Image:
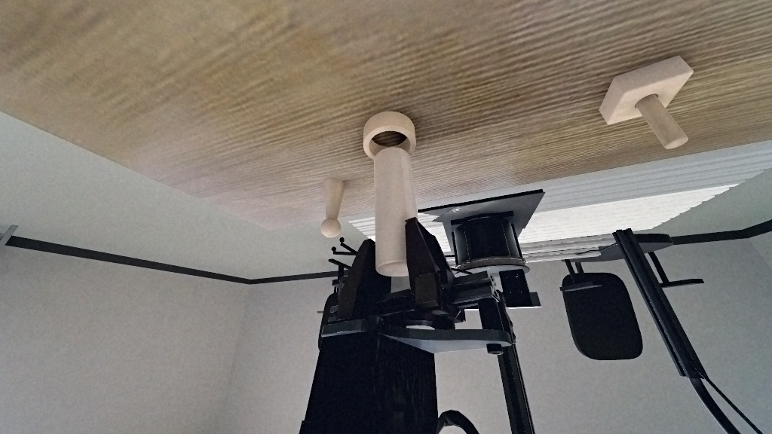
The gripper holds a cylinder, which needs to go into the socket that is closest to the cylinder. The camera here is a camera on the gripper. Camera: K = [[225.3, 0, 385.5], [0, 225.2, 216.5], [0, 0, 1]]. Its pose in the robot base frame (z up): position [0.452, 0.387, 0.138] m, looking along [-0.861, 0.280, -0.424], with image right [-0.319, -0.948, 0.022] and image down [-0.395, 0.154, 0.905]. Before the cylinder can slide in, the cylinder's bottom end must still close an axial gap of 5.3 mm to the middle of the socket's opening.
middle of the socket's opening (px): (389, 146)
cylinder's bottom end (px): (392, 161)
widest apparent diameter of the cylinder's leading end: 36 px
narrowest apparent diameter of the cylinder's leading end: 26 px
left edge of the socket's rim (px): (369, 148)
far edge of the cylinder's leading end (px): (392, 173)
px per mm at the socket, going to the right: 1.3
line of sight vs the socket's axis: 47.7°
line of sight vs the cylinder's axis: 45.4°
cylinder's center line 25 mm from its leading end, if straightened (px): (393, 187)
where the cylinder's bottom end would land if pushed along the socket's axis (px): (391, 155)
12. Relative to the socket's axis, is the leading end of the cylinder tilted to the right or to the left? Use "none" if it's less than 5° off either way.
none
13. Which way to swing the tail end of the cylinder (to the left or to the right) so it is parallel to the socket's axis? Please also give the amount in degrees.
1.4° left
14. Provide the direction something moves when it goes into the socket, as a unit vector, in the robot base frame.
[0.00, 0.00, -1.00]
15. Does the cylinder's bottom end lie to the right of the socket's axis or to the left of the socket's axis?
right
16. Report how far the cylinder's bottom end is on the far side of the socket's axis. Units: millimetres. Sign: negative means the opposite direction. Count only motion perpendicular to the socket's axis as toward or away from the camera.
10.4
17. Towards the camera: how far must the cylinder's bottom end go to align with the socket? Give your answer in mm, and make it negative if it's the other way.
10.4
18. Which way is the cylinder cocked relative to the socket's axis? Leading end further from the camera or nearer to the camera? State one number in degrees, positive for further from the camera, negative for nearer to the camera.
5.6
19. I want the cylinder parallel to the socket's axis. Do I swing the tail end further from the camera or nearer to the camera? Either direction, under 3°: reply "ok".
further
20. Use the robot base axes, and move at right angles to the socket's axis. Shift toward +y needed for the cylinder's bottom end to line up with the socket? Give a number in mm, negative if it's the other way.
-1.5
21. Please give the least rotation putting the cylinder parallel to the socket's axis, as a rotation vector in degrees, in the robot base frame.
[-3, -5, 0]
